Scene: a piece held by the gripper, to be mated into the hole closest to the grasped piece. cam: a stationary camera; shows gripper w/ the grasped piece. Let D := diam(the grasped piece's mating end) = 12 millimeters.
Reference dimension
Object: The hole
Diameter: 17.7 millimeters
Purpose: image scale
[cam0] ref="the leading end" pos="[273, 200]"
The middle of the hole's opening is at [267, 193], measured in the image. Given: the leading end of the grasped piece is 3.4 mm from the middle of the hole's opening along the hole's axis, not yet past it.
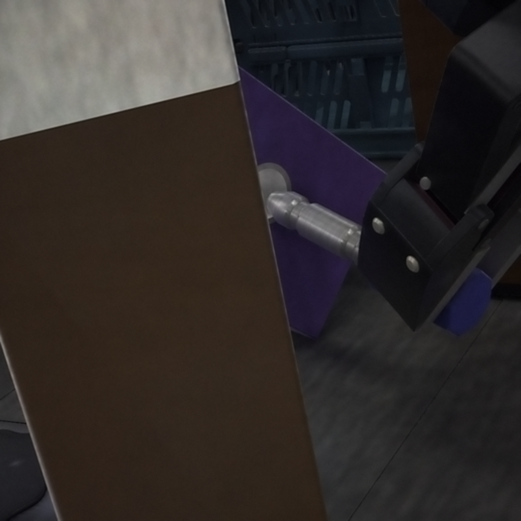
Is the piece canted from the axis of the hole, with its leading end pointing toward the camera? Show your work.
Leading end at [273, 200]
50 mm back along its center line: [380, 257]
If it were straight, that would be at [373, 224]
The difference has a component of 18.5 px away from the camera
At about 2.27 px/mm, that's 18.5 / 2.27 = 8.1 mm
Its rear end leans asin(8.1 / 50) = 9° that way, so its leading end points toward the camera
Answer: Yes
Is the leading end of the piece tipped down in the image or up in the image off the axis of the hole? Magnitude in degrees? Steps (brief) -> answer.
Leading end at [273, 200]
50 mm back along its center line: [380, 257]
If it were straight, that would be at [373, 224]
The difference has a component of 30.7 px down in the image
At about 3.21 px/mm, that's 30.7 / 3.21 = 9.6 mm
Its rear end leans asin(9.6 / 50) = 11° that way, so its leading end points up in the image
Answer: 11 degrees up
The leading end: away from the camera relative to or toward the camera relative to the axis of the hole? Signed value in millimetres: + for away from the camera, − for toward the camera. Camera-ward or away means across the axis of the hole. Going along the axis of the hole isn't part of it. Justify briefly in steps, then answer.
Leading end at [273, 200], hole at [267, 193]
Gap along the axis ≈ 3.4 mm
Pushed straight in, it lands at [267, 199]
Its miss has a component of 1.6 px away from the camera
Scale that way ≈ 2.24 px/mm
Offset = 1.6 / 2.24 = 0.7 mm
Answer: 0.7
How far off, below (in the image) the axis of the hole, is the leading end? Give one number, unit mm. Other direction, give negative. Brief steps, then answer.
Leading end at [273, 200], hole at [267, 193]
Gap along the axis ≈ 3.4 mm
Pushed straight in, it lands at [267, 199]
Its miss has a component of 5.2 px down in the image
Scale that way ≈ 2.87 px/mm
Offset = 5.2 / 2.87 = 1.8 mm
Answer: 1.8
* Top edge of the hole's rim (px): [272, 169]
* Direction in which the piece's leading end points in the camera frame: [-0.67, -0.39, 0.63]
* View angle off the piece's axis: 50 degrees
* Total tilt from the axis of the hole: 15 degrees
